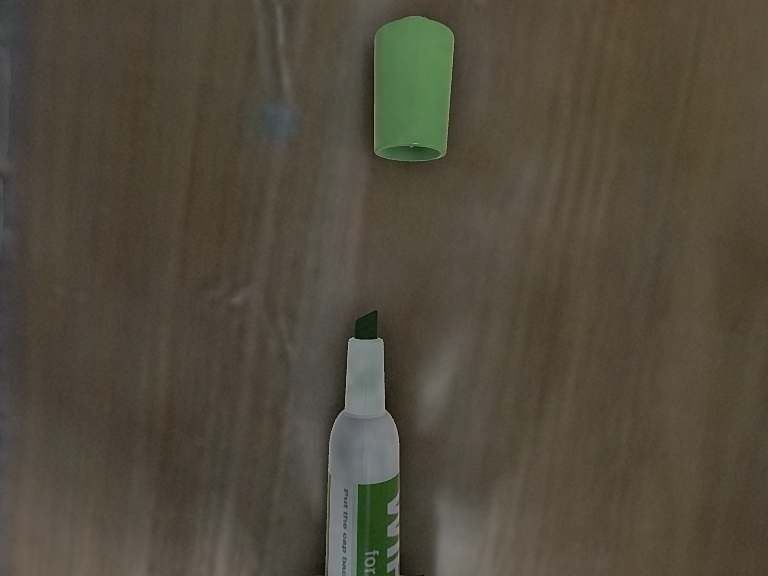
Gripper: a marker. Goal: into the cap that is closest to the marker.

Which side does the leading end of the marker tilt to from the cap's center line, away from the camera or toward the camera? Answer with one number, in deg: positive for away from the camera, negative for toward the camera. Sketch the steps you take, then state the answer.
If it were straight, the marker would be seen about 97° from end-on
It's seen about 93° from end-on
Its rear end leans 97 - 93 = 4° toward the camera, so its leading end points away from the camera
Answer: 4

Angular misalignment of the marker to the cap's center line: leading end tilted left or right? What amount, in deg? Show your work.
Leading end at (370, 309)
50 mm back along its center line: (366, 527)
If it were straight, that would be at (364, 519)
The difference has a component of 3.5 px right
At about 4.28 px/mm, that's 3.5 / 4.28 = 0.8 mm
Its rear end leans asin(0.8 / 50) = 1° that way, so its leading end points left
Answer: left, 1°
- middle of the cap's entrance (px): (410, 153)
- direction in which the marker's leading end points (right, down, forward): [0.02, -1.00, -0.01]
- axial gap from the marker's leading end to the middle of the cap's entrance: 34.8 mm
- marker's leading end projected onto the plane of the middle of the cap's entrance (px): (374, 154)
